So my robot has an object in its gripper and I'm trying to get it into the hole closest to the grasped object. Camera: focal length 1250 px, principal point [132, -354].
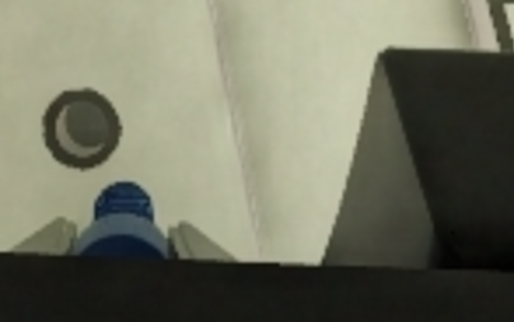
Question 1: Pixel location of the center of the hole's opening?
[81, 128]
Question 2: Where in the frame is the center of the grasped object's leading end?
[123, 211]
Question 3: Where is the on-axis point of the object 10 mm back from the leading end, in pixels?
[122, 237]
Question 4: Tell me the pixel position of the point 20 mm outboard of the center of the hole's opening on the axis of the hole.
[61, 148]
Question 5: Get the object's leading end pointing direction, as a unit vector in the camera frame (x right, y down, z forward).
[0.00, 0.11, 0.99]
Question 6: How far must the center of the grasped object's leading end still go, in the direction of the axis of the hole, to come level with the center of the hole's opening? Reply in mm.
Unclear from nearly end-on: probably 10 to 33 mm. A look from the side would settle it.
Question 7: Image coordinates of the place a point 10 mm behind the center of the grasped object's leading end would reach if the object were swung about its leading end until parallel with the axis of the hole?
[114, 227]
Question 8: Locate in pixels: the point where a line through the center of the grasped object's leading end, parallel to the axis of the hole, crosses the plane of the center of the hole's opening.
[145, 172]
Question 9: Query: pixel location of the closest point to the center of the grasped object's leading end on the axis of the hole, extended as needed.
[49, 160]
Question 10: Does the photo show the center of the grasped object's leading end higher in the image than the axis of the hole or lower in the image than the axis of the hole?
lower
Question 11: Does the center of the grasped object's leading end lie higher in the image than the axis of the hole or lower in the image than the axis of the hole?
lower
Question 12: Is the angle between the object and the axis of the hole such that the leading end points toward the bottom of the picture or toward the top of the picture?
up
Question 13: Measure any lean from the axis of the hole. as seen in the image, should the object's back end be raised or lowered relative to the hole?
it should be raised.
